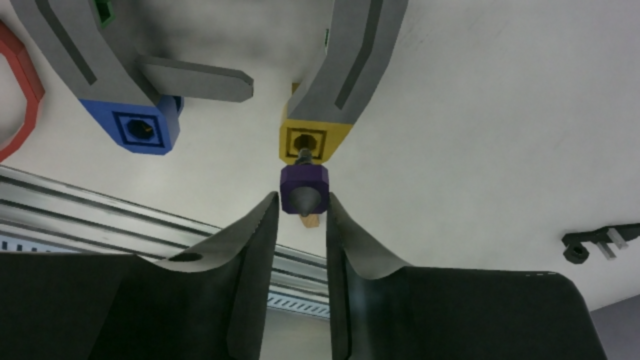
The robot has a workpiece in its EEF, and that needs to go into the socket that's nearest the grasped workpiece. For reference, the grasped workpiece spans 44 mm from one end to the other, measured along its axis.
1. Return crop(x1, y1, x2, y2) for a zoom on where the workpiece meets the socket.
crop(240, 130, 340, 230)
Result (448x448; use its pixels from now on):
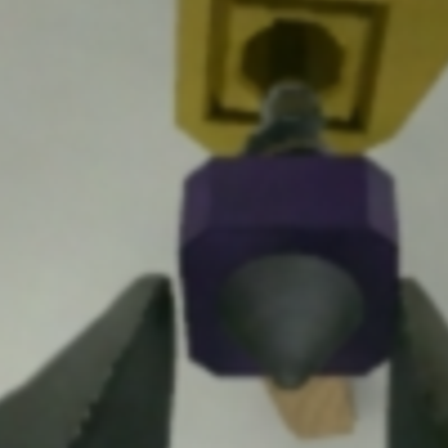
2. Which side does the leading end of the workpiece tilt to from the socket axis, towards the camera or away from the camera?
Away
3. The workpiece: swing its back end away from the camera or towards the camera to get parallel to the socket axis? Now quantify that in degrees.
Away, 4°
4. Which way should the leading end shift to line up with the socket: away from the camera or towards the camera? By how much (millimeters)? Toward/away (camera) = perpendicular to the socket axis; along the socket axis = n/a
0 mm
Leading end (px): [290, 95]
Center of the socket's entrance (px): [292, 65]
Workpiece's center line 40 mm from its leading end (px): [290, 351]
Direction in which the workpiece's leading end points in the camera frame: [-0.03, -0.67, 0.74]
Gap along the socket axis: 5 mm
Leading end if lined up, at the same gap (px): [293, 93]
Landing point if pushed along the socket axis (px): [290, 67]
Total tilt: 4°
